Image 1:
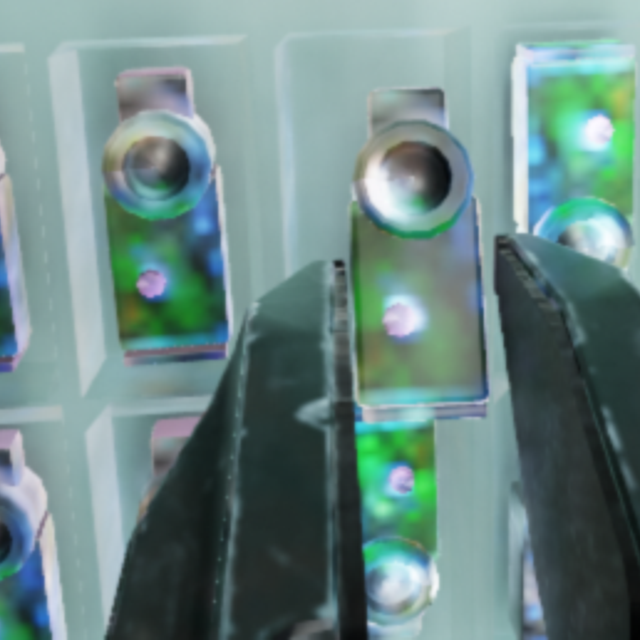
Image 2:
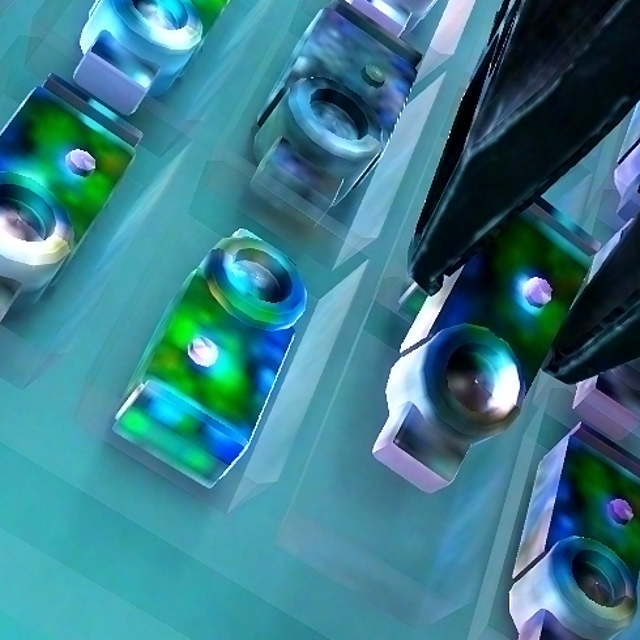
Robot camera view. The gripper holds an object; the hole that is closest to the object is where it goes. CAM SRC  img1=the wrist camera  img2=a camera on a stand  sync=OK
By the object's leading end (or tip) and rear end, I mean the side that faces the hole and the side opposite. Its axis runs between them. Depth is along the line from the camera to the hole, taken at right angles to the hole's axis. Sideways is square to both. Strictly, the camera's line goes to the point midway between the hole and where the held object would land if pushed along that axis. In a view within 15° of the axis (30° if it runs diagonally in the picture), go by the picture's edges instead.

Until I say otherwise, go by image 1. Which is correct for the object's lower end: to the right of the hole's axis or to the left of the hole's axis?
Right

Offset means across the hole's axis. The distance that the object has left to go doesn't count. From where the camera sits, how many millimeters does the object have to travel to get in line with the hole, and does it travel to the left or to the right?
1.5 mm, to the left

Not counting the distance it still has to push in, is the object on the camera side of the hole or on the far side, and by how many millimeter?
On the far side, 2.8 mm.

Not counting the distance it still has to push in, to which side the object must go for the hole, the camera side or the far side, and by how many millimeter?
To the camera side, 2.8 mm.

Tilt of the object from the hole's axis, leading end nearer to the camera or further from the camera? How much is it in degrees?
Further, 21.9 degrees

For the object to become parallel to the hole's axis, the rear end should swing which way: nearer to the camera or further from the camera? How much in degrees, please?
Further, 21.9 degrees
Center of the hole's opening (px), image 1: (377, 211)
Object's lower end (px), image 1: (412, 253)
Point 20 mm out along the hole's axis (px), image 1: (400, 263)
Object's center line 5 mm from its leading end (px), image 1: (415, 248)
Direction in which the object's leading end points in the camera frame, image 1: [-0.01, 0.15, 0.99]
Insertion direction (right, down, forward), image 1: [-0.09, -0.23, 0.97]
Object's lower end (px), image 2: (462, 352)
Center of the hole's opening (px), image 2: (424, 431)
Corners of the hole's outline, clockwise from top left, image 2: (386, 268), (536, 369), (468, 614), (292, 505)
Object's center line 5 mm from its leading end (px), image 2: (485, 339)
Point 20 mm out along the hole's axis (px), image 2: (528, 322)
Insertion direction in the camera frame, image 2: [-0.55, 0.54, 0.64]
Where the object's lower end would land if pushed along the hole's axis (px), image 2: (410, 407)
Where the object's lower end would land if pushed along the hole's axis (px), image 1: (399, 227)
